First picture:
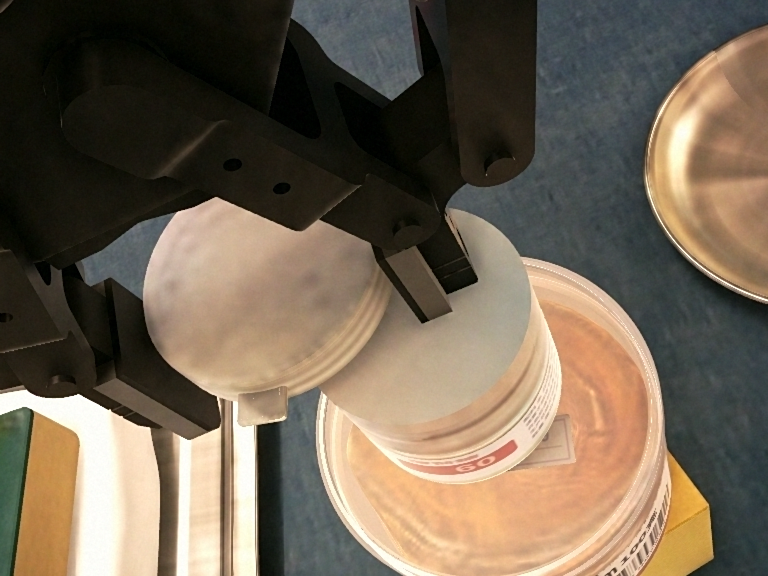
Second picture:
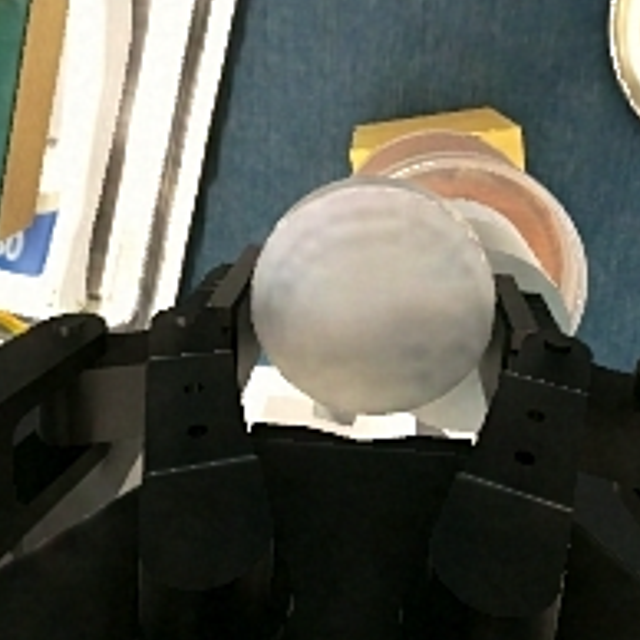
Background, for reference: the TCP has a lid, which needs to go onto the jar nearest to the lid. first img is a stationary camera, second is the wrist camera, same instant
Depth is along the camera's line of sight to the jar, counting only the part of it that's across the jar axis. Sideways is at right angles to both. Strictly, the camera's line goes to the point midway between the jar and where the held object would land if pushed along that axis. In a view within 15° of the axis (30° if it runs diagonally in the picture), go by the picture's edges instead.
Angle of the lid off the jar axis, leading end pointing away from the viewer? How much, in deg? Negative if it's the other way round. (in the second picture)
1
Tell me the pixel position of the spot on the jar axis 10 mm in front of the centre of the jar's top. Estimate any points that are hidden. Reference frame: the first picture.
(395, 286)
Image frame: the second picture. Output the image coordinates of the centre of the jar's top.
(471, 343)
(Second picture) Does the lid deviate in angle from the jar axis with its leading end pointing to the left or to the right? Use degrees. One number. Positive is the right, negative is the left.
1
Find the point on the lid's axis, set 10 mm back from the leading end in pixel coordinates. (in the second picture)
(372, 306)
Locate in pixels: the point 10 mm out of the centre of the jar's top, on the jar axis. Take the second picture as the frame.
(478, 366)
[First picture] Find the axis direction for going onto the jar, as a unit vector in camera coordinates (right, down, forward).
[0.31, 0.45, 0.84]
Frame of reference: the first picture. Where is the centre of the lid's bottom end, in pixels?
(277, 285)
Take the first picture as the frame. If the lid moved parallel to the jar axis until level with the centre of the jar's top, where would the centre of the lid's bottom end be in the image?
(285, 295)
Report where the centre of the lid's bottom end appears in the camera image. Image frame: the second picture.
(373, 287)
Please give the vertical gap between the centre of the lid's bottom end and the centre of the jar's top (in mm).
4 mm
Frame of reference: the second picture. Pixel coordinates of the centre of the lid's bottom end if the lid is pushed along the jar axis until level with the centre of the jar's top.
(373, 279)
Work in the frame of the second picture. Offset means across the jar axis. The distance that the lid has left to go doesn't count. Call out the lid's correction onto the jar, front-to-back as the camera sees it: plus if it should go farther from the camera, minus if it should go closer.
+20 mm
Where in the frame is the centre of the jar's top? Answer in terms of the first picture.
(410, 309)
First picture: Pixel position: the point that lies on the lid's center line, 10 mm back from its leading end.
(255, 263)
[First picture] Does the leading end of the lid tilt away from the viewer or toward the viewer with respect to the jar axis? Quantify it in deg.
Toward, 1 degree
